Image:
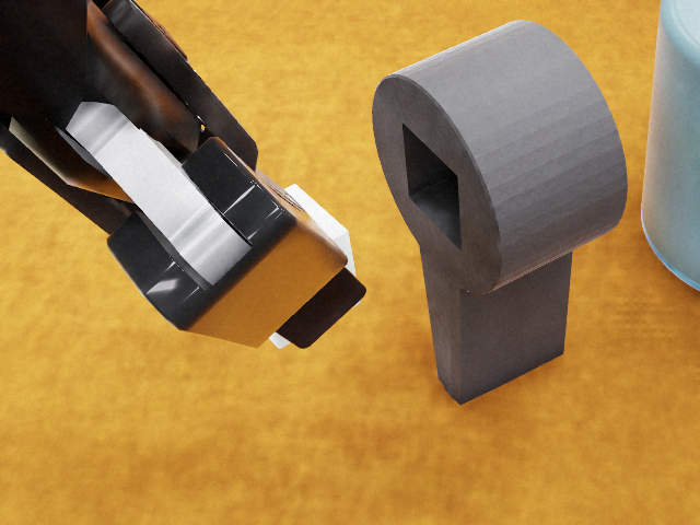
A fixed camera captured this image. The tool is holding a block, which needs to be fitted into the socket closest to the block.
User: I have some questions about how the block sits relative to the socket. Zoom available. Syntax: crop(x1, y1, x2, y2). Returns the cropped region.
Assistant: crop(230, 30, 520, 320)
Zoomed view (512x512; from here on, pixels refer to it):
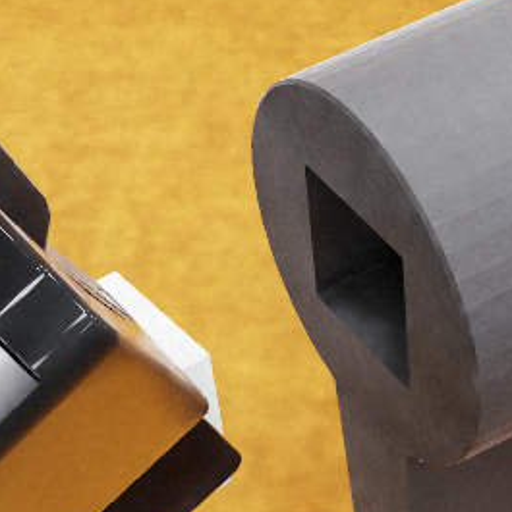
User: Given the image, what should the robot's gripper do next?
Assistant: Swing the block's tail end 3 degrees up in the image and 3 degrees away from the camera, pivoting on its leading end. Turn it 3 degrees clockwise, as seen from its tail end. Shift the block 1.7 mm up in the image and 10.6 mm towards the camera. Then guide it straight in.
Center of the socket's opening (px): (357,277)
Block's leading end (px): (174,375)
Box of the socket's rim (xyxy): [304, 162, 410, 391]
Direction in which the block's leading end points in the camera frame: [0.82, -0.46, 0.34]
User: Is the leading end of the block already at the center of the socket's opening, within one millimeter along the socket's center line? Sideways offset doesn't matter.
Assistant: No
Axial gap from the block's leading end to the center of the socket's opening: 27.0 mm
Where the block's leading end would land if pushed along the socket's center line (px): (337,299)
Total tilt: 4 degrees
